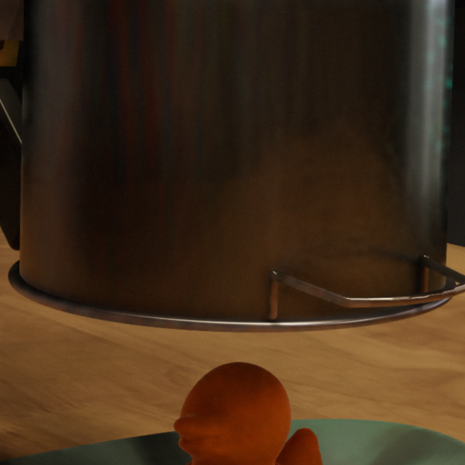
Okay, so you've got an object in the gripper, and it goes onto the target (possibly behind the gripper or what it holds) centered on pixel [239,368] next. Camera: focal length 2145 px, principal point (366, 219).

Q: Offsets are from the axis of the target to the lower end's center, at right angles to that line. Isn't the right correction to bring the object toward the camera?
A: Yes

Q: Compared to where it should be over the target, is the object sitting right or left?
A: left
